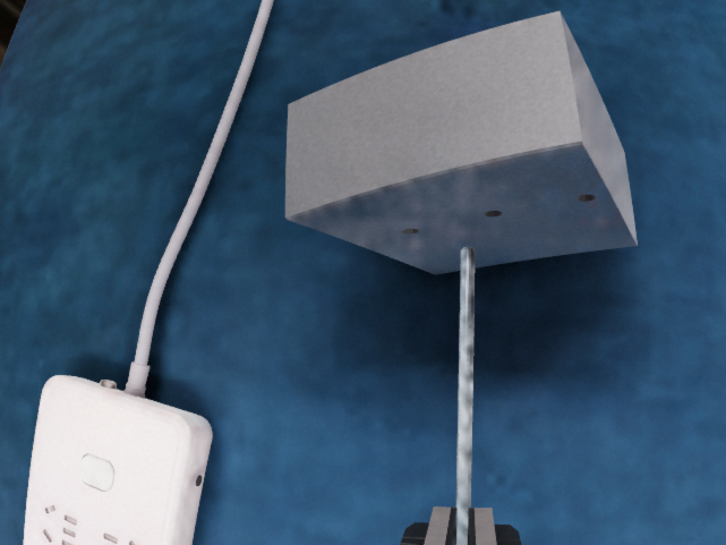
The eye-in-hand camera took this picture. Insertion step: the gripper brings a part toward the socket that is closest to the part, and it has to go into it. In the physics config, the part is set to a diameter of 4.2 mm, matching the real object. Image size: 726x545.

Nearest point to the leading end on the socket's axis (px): [495, 244]

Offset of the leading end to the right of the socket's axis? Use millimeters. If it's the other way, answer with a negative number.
-8

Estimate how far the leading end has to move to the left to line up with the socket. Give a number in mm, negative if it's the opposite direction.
-8
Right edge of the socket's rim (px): [502, 213]
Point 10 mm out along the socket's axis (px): [495, 244]
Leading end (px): [467, 248]
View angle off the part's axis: 70°

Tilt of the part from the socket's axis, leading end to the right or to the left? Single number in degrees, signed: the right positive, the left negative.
4
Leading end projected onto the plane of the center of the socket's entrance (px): [465, 217]
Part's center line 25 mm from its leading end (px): [466, 328]
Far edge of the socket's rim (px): [493, 216]

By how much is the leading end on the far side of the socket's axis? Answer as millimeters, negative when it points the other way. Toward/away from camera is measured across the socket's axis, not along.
1

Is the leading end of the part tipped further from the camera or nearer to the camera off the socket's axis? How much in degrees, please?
4° further
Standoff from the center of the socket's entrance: 10 mm
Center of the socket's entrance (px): [493, 213]
